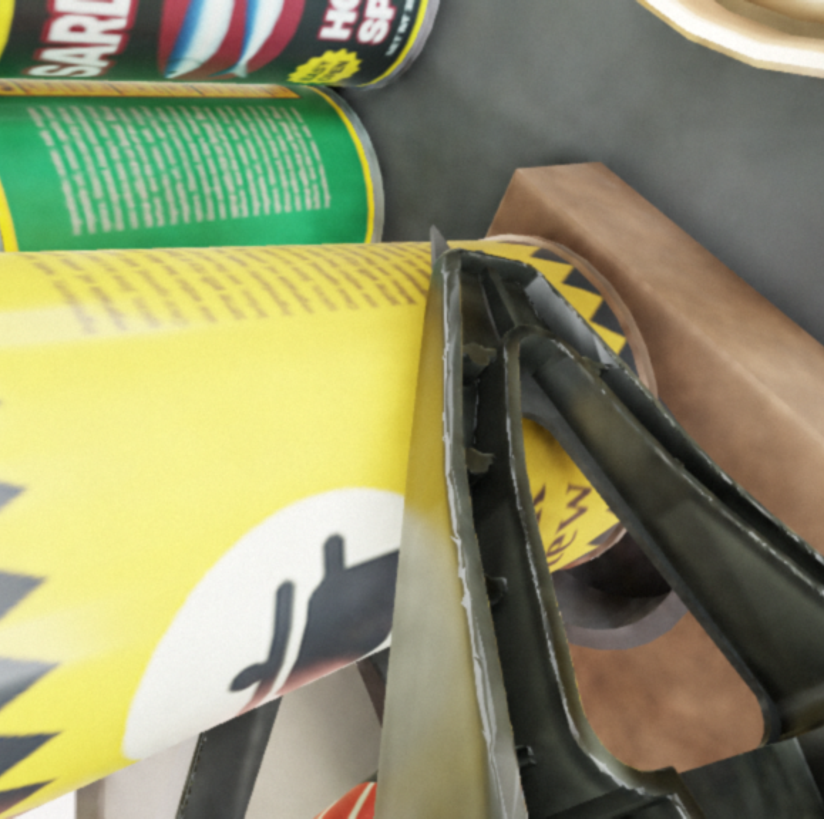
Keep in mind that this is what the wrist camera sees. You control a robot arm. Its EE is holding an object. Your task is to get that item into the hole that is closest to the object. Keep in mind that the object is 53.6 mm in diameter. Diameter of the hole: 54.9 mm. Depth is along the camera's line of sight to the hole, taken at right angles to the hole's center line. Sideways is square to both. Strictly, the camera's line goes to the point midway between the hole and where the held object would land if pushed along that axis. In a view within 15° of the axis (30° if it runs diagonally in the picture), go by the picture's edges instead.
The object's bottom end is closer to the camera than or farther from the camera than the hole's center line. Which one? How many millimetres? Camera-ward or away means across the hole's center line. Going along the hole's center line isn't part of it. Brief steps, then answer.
Leading end at (522, 404), hole at (557, 494)
Gap along the axis ≈ 16.0 mm
Pushed straight in, it lands at (581, 380)
Its miss has a component of 70.9 px closer to the camera
Scale that way ≈ 4.11 px/mm
Offset = 70.9 / 4.11 = 17.3 mm
So: 17.3 mm closer
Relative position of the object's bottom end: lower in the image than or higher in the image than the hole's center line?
Higher
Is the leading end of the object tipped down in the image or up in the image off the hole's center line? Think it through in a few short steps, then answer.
Leading end at (522, 404)
50 mm back along its center line: (233, 471)
If it were straight, that would be at (251, 514)
The difference has a component of 46.9 px up in the image
At about 8.43 px/mm, that's 46.9 / 8.43 = 5.6 mm
Its tail end leans asin(5.6 / 50) = 6° that way, so its leading end points down in the image
So: Down
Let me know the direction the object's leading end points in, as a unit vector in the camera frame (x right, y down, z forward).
[0.67, -0.16, 0.72]
